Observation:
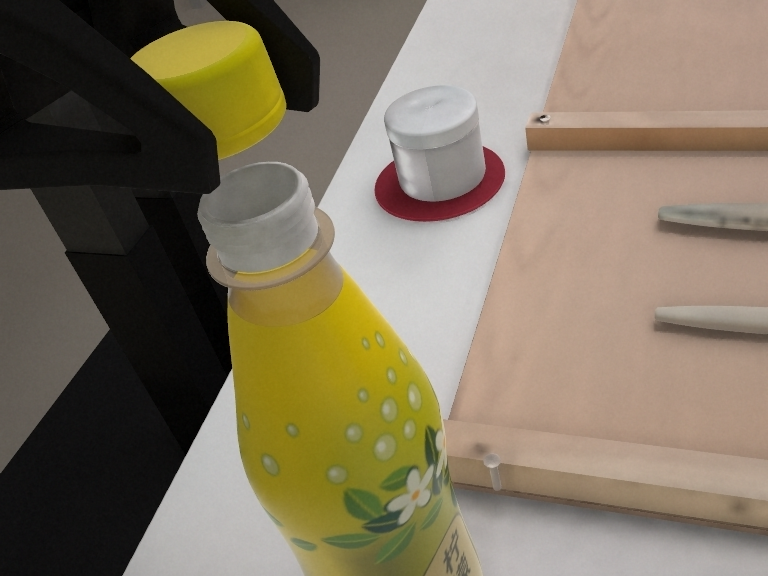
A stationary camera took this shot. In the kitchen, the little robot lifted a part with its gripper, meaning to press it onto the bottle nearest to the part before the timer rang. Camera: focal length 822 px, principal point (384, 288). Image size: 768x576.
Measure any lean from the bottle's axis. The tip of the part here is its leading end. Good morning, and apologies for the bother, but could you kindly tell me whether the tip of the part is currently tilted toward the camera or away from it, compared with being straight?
Toward

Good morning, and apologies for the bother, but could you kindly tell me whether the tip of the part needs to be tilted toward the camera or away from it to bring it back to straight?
Away

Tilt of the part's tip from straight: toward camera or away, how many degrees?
Toward, 2°

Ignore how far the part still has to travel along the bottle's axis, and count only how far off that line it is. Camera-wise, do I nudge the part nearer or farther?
farther

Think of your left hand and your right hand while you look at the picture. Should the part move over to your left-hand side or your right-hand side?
It should move over to the right-hand side.

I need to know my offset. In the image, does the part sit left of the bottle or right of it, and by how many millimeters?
Left of it, 1.4 mm
